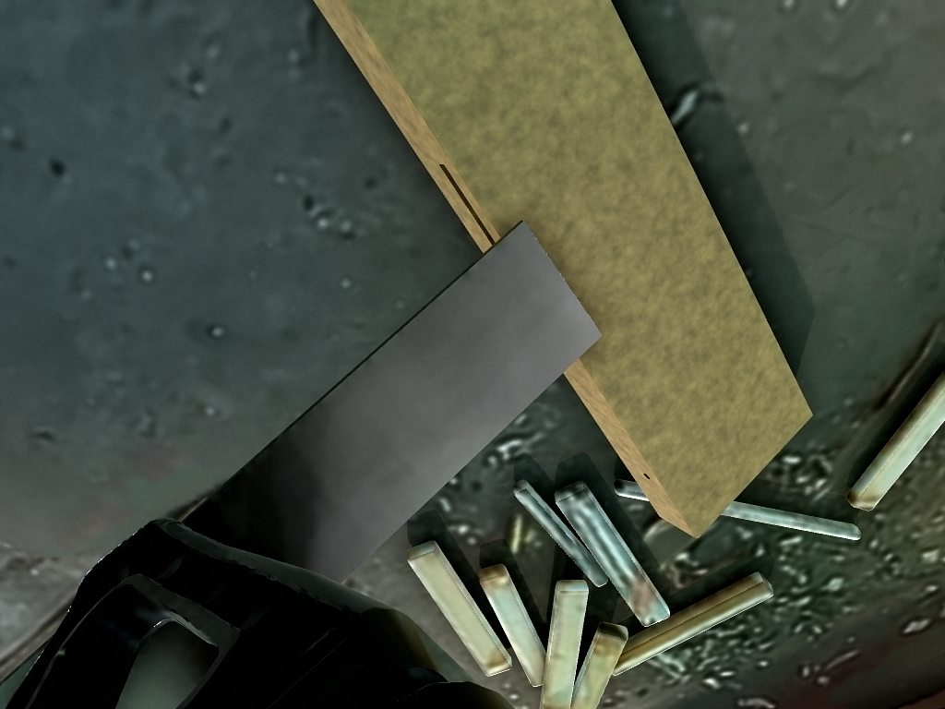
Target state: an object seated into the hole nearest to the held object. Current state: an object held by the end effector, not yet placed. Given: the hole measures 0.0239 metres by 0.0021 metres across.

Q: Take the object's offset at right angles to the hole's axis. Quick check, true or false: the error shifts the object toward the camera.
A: True
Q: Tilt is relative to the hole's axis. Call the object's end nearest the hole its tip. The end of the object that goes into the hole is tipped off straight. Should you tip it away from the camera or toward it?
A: away
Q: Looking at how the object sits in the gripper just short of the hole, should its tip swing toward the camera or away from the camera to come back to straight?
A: Its tip should swing 2° away from the camera.
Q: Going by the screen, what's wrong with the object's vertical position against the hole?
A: It's low
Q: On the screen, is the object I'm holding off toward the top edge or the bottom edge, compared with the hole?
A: bottom
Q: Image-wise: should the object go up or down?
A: Up
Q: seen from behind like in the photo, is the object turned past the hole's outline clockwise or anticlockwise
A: anticlockwise
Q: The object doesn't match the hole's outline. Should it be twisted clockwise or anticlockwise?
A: clockwise
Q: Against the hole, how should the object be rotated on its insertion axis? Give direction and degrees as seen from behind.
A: Clockwise 4°
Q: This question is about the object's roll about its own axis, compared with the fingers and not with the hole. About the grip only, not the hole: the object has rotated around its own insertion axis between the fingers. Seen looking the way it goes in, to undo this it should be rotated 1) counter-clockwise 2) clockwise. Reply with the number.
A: 2
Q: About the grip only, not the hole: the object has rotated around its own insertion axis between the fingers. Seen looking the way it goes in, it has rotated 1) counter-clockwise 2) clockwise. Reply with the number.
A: 1
